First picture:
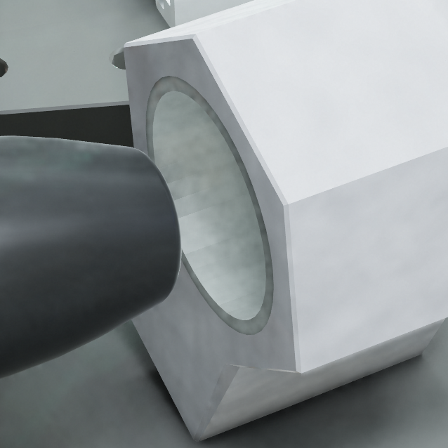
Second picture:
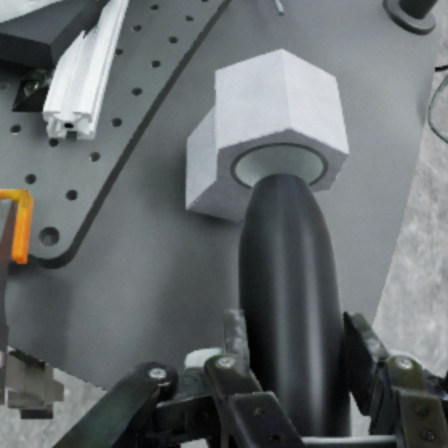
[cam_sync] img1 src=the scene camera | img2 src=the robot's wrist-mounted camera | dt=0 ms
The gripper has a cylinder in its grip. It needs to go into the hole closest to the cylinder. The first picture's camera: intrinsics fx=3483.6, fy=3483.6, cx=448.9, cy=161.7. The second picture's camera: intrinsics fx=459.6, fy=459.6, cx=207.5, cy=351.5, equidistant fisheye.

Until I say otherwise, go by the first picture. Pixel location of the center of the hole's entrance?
(208, 206)
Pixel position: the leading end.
(150, 223)
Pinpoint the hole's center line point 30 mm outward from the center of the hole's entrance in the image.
(37, 267)
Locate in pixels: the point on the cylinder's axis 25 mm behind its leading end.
(5, 252)
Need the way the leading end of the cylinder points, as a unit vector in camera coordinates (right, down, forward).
[0.86, -0.17, 0.49]
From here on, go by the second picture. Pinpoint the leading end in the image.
(280, 189)
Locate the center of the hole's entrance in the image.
(279, 169)
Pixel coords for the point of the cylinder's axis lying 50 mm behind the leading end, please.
(289, 292)
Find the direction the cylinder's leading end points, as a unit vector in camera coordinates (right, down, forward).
[0.00, -0.95, 0.31]
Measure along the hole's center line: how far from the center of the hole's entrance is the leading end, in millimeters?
10 mm
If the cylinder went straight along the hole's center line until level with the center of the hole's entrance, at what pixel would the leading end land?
(278, 169)
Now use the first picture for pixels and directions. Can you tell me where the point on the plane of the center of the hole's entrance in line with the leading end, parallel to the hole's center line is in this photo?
(207, 203)
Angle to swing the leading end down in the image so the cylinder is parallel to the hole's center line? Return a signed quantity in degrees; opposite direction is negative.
-8
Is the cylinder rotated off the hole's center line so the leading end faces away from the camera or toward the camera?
away
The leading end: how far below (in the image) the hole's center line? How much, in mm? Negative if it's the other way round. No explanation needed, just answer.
0
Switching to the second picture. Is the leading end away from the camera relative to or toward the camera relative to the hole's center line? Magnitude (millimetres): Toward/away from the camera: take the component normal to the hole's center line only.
0 mm
